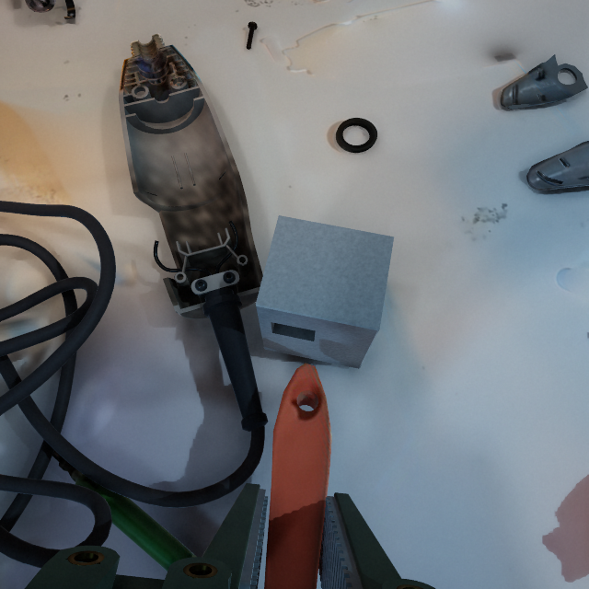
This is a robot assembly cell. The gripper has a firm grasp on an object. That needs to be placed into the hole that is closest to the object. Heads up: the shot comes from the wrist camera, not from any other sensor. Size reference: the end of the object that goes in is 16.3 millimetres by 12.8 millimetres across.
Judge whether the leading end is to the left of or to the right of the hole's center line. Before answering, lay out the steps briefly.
Leading end at (307, 371), hole at (293, 332)
Gap along the axis ≈ 14.7 mm
Pushed straight in, it lands at (314, 335)
Its miss has a component of 22.1 px to the right
Scale that way ≈ 2.53 px/mm
Offset = 22.1 / 2.53 = 8.7 mm
Final answer: Right
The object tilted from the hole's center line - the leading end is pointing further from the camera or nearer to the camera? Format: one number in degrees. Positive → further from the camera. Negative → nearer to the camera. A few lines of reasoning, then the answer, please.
If it were straight, the object would be seen about 76° from end-on
It's seen about 62° from end-on
Its rear end leans 76 - 62 = 14° nearer to the camera, so its leading end points further from the camera
Final answer: +14
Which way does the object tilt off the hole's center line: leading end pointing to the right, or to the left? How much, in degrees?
4 degrees left
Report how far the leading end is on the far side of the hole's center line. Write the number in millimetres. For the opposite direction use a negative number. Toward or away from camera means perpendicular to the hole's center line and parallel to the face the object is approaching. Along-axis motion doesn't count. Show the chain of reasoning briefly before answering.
Leading end at (307, 371), hole at (293, 332)
Gap along the axis ≈ 14.7 mm
Pushed straight in, it lands at (314, 335)
Its miss has a component of 1.5 px nearer to the camera
Scale that way ≈ 0.76 px/mm
Offset = 1.5 / 0.76 = 2.0 mm
Final answer: -2.0
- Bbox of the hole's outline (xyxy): [270, 321, 315, 341]
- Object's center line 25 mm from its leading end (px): (300, 433)
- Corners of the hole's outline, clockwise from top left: (270, 321), (315, 330), (314, 341), (272, 333)
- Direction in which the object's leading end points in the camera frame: [0.12, -0.80, 0.59]
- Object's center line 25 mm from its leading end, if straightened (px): (293, 436)
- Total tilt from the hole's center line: 15 degrees
